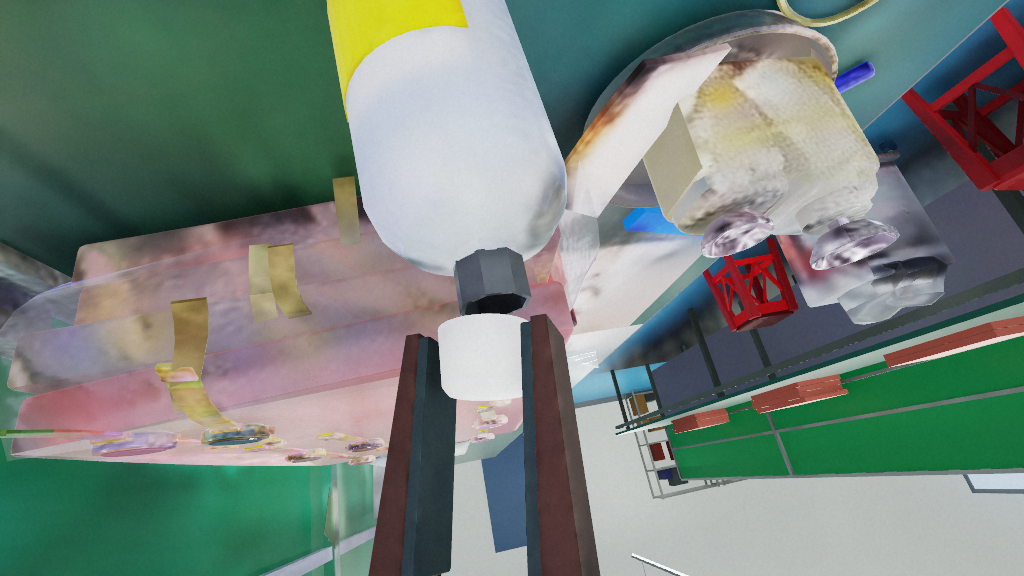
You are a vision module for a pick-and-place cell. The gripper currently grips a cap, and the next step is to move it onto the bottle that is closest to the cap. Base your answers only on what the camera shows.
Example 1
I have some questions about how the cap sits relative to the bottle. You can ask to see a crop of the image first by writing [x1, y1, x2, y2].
[380, 270, 550, 440]
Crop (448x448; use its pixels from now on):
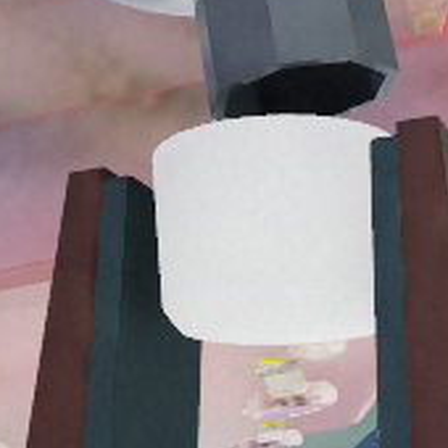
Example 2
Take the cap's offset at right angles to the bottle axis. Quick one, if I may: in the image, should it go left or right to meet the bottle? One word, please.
right
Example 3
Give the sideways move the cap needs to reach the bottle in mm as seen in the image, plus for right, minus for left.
+4.3 mm
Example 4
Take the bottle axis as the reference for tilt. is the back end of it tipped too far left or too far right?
left
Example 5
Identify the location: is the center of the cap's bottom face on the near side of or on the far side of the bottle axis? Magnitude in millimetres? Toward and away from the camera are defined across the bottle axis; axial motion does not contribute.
Near side, 4.9 mm
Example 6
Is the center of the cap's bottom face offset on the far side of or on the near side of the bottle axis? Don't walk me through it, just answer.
Near side
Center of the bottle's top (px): (303, 96)
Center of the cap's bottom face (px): (277, 157)
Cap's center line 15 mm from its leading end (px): (281, 289)
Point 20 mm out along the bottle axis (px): (334, 258)
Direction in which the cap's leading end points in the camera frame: [-0.05, -0.92, 0.39]
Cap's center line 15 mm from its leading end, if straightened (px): (300, 287)
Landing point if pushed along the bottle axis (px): (265, 88)
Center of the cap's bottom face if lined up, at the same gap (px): (316, 162)
